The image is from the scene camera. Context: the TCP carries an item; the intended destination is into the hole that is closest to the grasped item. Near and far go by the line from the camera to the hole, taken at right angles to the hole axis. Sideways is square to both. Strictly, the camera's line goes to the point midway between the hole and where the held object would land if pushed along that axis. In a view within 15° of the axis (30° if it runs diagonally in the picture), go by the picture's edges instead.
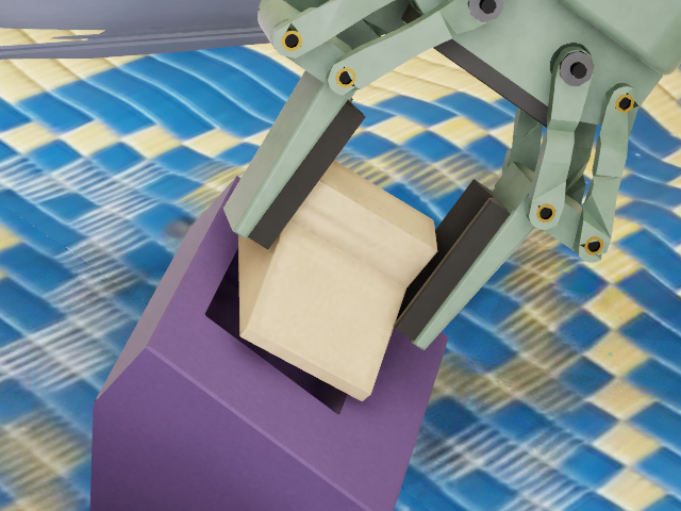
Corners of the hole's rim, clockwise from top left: (250, 224), (375, 319), (339, 415), (204, 314)

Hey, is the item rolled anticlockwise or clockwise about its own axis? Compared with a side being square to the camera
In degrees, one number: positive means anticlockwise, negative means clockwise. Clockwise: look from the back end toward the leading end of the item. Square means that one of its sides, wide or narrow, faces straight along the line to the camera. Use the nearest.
+33
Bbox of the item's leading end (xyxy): [237, 225, 363, 402]

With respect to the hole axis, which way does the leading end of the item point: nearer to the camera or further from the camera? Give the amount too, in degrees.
3 degrees nearer

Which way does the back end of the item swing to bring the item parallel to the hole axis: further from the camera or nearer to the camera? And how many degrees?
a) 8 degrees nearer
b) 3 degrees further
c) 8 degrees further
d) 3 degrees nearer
d
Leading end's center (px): (299, 312)
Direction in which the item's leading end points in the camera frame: [-0.64, 0.58, 0.50]

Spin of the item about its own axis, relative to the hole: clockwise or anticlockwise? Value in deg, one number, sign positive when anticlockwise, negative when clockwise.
+19

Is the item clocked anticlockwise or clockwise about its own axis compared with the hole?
Anticlockwise
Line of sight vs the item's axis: 58 degrees
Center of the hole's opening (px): (293, 317)

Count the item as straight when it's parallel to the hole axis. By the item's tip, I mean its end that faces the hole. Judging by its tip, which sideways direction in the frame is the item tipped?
Left

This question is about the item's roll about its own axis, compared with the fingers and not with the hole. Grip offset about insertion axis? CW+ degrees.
-7°
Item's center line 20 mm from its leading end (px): (341, 275)
